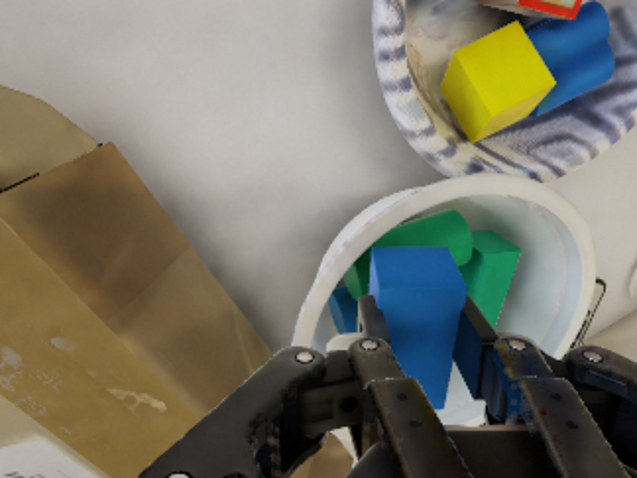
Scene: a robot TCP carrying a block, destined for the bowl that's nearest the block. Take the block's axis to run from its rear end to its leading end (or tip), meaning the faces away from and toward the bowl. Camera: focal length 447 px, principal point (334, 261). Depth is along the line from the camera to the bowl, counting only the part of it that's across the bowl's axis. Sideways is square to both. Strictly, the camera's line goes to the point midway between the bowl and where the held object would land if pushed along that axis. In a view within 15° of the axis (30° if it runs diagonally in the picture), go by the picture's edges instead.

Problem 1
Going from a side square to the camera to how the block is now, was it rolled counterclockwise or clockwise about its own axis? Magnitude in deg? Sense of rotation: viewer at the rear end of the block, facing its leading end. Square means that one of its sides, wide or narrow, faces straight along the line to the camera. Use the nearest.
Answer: Clockwise, 17°

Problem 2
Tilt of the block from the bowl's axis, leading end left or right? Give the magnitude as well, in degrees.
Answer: Right, 12°

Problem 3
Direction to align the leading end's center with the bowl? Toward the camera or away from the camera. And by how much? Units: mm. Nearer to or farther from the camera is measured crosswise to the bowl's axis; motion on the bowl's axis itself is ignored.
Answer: Away, 35.3 mm

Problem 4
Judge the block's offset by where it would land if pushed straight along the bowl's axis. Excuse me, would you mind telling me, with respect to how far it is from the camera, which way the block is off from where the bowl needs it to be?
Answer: Too near the camera
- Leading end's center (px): (402, 307)
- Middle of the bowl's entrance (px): (451, 333)
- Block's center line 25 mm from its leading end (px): (413, 347)
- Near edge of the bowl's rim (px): (381, 234)
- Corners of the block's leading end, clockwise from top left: (371, 245), (448, 245), (429, 360), (364, 360)
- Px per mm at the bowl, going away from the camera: 1.4
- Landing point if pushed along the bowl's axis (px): (399, 302)
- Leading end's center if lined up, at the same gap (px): (455, 338)
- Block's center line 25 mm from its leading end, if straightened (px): (429, 345)
